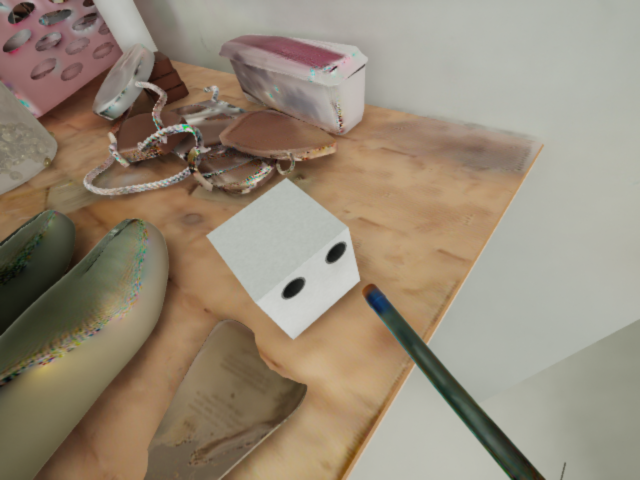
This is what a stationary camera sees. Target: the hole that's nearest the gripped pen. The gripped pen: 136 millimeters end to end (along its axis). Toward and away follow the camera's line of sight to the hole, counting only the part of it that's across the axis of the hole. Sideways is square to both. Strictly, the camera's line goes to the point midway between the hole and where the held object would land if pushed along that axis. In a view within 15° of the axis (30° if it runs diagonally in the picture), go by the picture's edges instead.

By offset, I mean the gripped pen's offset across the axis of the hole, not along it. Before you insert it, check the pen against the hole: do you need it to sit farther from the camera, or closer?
Closer
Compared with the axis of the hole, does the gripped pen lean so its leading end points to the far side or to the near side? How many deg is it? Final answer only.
Far side, 5 degrees
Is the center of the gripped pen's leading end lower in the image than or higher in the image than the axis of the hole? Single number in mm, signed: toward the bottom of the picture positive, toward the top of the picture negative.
2.5
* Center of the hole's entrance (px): [336, 252]
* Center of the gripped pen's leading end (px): [367, 287]
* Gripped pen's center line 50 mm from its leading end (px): [447, 385]
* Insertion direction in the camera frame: [-0.62, -0.56, 0.55]
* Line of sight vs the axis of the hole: 61 degrees
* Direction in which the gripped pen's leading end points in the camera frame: [-0.49, -0.62, 0.61]
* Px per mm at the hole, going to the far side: 1.0
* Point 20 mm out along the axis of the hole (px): [364, 278]
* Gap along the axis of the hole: 21.4 mm
